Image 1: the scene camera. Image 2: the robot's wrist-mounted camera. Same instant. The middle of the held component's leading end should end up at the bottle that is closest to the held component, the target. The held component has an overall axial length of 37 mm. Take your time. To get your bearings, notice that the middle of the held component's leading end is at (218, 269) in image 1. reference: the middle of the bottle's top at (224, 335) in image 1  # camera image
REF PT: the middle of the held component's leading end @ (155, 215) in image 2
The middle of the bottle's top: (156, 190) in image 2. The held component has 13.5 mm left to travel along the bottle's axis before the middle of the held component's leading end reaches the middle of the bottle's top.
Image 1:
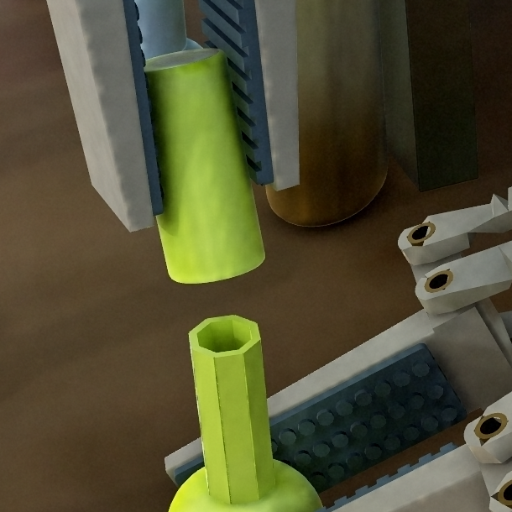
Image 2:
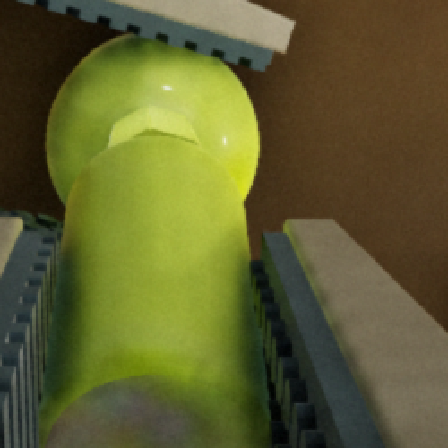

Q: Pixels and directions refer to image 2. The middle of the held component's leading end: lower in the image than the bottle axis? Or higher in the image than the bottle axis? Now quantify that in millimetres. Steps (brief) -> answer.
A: Leading end at (155, 215), bottle at (156, 190)
Gap along the axis ≈ 13.5 mm
Pushed straight on, it lands at (152, 195)
Its miss has a component of 4.9 px down in the image
Scale that way ≈ 9.63 px/mm
Offset = 4.9 / 9.63 = 0.5 mm
=> 0.5 mm lower
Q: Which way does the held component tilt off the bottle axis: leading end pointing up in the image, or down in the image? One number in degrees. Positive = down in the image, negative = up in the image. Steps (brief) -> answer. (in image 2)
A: Leading end at (155, 215)
30 mm back along its center line: (153, 406)
If it were straight, that would be at (162, 280)
The difference has a component of 132.2 px down in the image
At about 13.38 px/mm, that's 132.2 / 13.38 = 9.9 mm
Its rear end leans asin(9.9 / 30) = 19° that way, so its leading end points up in the image
=> -19
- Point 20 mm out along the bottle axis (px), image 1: (213, 239)
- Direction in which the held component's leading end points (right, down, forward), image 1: [0.20, 0.95, 0.25]
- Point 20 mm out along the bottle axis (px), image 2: (160, 220)
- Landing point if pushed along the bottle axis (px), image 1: (225, 333)
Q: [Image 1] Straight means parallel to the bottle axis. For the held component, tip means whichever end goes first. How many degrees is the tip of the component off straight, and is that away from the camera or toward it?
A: 19°, toward the camera
